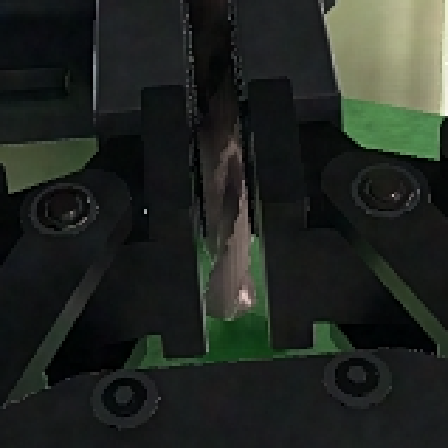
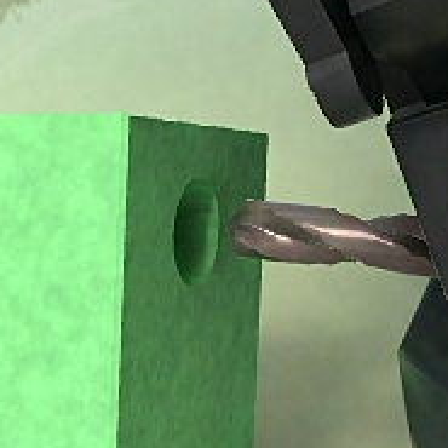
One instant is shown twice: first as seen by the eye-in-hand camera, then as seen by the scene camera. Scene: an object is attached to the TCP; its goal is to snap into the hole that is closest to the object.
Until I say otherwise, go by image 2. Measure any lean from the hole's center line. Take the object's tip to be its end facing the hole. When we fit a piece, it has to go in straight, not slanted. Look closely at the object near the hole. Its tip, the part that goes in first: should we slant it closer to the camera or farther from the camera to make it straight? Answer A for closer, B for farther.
B
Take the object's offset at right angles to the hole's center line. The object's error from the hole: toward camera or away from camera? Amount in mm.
Away from camera, 0.6 mm.
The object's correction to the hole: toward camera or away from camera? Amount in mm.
Toward camera, 0.6 mm.
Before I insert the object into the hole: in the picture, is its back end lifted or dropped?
Dropped
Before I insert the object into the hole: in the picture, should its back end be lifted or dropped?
Lifted
